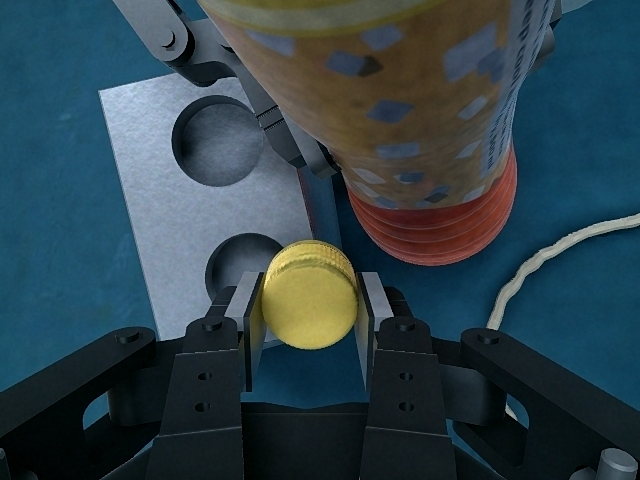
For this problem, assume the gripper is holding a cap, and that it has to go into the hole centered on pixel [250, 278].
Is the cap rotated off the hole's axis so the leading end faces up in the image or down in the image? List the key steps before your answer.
Leading end at (310, 282)
20 mm back along its center line: (310, 307)
If it were straight, that would be at (309, 290)
The difference has a component of 17.3 px down in the image
At about 3.3 px/mm, that's 17.3 / 3.3 = 5.2 mm
Its rear end leans asin(5.2 / 20) = 15° that way, so its leading end points up in the image
Final answer: up

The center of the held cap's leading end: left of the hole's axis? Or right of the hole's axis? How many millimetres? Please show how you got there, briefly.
Leading end at (310, 282), hole at (250, 278)
Gap along the axis ≈ 11.5 mm
Pushed straight in, it lands at (311, 279)
Its miss has a component of 60.7 px right
Scale that way ≈ 2.73 px/mm
Offset = 60.7 / 2.73 = 22.2 mm
Final answer: right, 22.2 mm
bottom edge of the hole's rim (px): (250, 323)
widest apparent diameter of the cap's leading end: 89 px
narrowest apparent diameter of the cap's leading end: 83 px
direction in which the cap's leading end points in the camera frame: [-0.01, -0.29, 0.96]
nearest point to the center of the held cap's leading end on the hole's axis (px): (245, 281)
